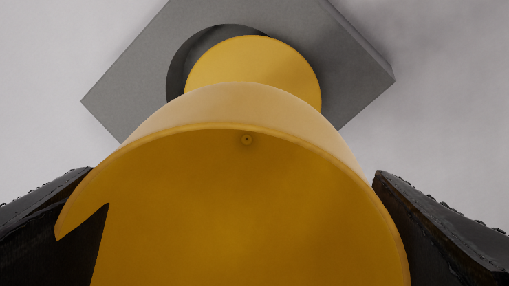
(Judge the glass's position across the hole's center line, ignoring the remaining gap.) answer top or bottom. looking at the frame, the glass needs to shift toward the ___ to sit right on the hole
top

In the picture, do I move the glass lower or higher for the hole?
Move it higher in the picture.

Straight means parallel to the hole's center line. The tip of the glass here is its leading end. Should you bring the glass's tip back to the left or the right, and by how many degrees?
The right, 10°

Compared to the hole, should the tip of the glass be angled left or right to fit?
Right.

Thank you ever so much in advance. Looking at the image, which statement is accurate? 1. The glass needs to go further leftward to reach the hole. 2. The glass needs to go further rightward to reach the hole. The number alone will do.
1

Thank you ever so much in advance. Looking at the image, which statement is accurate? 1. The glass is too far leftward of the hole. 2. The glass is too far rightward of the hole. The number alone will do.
2

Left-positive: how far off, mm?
-14 mm
